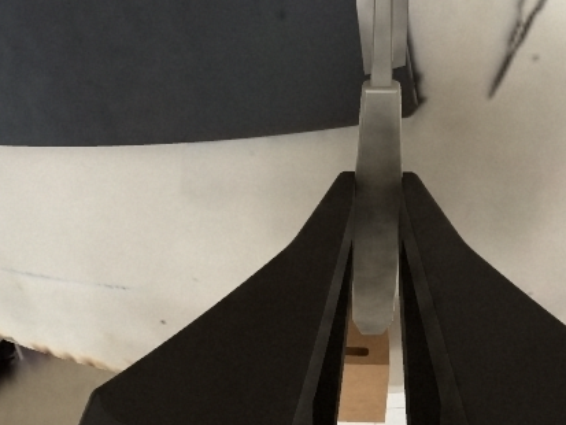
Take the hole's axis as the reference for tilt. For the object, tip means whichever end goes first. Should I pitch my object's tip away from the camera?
No.
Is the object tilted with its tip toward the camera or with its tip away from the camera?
It's tilted 19° with its tip away from the camera.
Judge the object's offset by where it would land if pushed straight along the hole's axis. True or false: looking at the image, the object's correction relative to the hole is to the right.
False
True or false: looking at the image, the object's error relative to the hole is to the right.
True
